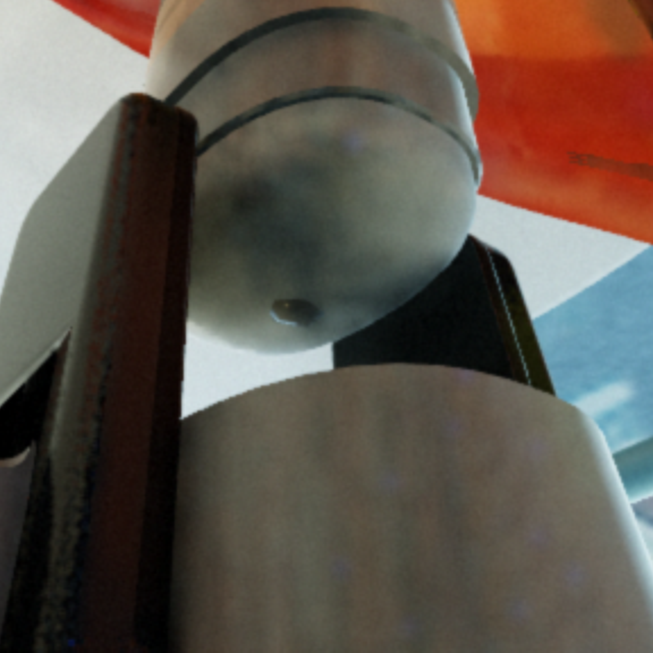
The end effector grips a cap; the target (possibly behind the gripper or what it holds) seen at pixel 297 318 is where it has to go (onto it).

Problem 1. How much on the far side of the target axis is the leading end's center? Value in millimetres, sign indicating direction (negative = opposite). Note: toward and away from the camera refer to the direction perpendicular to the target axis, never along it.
-5.3
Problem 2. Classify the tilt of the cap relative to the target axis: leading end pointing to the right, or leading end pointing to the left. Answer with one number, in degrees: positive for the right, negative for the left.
-4
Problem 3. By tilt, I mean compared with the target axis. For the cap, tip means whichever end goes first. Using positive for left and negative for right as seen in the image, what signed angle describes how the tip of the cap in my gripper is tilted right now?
4°
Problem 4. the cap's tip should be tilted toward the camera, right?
yes
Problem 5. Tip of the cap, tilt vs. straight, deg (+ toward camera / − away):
-2°
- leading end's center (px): (299, 524)
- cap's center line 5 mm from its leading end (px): (306, 620)
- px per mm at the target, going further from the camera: 5.5
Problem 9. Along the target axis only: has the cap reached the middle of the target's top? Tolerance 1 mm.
no
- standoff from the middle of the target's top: 16.7 mm
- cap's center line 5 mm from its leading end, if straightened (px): (301, 621)
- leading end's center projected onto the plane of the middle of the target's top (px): (295, 287)
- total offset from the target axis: 5.3 mm
